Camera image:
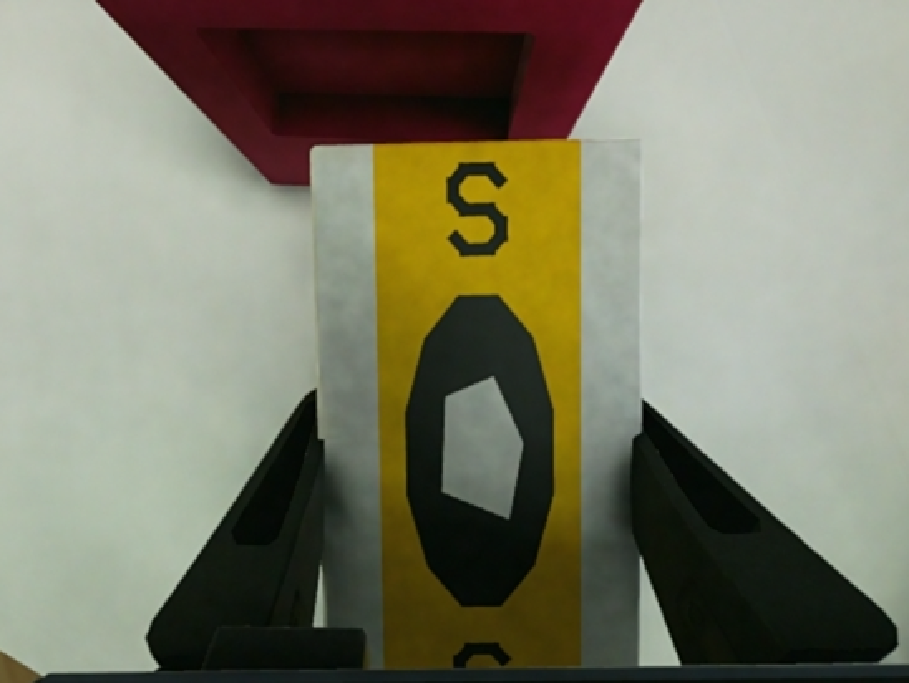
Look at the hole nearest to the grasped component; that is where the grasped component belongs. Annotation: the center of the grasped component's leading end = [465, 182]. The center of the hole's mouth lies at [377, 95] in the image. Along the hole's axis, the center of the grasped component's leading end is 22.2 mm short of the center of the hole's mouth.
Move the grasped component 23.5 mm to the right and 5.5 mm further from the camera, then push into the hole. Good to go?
Not yet. That move goes the wrong way. Swing the grasped component's back end 4° to the left, pivoting on its leading end. Turn it 3° anticlockwise, as seen from its back end. Move the grasped component 23.5 mm to the left and 5.5 mm further from the camera. Then slide it straight in.
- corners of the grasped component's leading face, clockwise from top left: [308, 143], [646, 134], [574, 209], [343, 215]
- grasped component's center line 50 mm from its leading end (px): [468, 384]
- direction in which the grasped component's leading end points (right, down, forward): [-0.02, -1.00, -0.05]
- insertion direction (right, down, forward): [0.06, -1.00, -0.07]
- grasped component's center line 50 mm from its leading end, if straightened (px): [452, 383]
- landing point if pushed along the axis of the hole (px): [472, 89]
